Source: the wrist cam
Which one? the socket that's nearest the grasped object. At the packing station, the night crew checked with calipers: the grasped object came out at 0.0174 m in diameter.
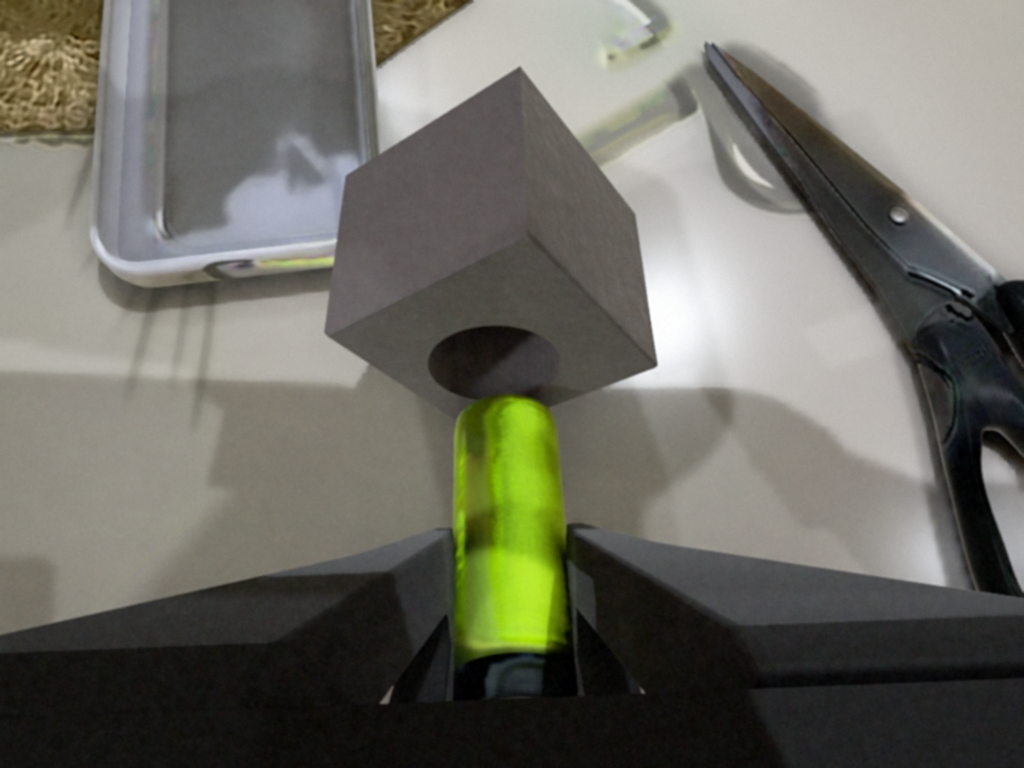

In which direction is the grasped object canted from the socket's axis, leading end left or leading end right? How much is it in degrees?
left, 1 degree
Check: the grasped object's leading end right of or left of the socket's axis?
right
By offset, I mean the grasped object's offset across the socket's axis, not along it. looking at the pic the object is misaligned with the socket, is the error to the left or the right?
to the right
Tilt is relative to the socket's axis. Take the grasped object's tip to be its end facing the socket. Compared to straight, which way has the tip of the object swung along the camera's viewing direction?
Away from the camera
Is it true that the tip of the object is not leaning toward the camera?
Yes
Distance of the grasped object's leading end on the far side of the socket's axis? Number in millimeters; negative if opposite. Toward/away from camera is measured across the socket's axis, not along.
10
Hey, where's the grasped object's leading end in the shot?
(505, 421)
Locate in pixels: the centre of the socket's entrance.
(494, 365)
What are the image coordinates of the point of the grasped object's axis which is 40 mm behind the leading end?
(513, 653)
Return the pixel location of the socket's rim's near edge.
(493, 325)
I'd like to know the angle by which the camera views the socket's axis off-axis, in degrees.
56 degrees
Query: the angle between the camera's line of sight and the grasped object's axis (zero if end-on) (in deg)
53 degrees
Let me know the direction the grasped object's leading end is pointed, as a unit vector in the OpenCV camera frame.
[-0.03, -0.77, 0.63]
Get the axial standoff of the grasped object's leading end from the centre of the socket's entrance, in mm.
5 mm
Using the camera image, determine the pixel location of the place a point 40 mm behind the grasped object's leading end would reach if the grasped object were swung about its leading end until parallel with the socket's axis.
(510, 663)
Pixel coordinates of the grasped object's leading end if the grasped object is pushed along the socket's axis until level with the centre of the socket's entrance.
(505, 398)
